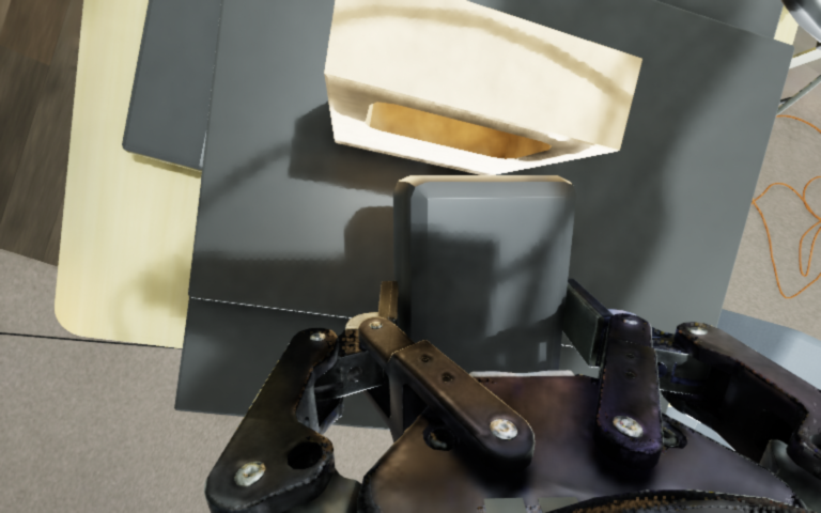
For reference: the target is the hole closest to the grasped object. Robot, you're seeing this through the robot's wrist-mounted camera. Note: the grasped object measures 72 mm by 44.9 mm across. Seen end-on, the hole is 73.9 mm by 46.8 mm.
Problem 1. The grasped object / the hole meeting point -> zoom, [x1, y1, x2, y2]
[340, 0, 800, 460]
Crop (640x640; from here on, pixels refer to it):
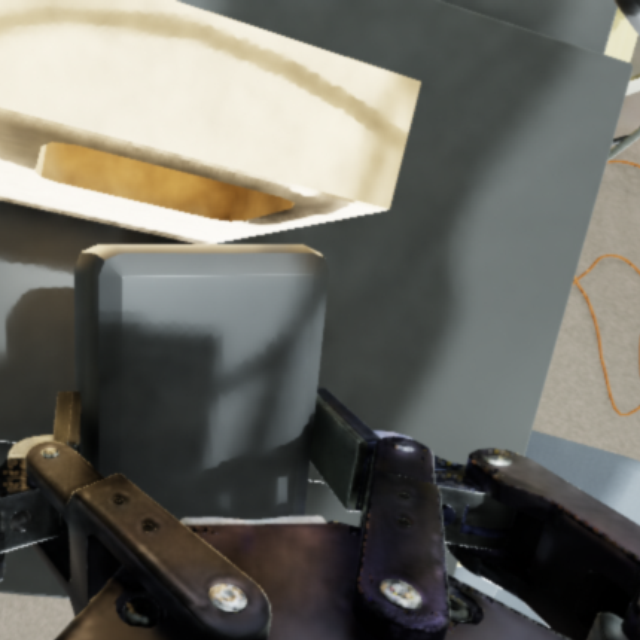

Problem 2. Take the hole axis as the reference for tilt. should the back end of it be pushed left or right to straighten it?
left

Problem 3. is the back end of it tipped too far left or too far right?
right

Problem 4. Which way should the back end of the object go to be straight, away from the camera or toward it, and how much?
Toward the camera, 8 degrees.

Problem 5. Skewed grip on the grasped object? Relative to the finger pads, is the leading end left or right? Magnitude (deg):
1° right

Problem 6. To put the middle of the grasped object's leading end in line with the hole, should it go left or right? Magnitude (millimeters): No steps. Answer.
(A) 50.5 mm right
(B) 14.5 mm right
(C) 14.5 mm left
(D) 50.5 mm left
C

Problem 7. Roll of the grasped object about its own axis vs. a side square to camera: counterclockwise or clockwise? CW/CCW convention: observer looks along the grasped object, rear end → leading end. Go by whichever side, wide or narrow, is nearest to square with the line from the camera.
Clockwise
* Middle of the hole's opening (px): [157, 189]
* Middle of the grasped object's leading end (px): [193, 244]
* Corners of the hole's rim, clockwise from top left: [43, 136], [308, 203], [232, 223], [33, 177]
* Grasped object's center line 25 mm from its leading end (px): [190, 323]
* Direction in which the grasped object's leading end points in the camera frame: [0.00, -0.97, -0.22]

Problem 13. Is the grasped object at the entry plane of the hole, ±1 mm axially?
No
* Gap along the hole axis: 14.2 mm
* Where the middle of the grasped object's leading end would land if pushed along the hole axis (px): [203, 198]
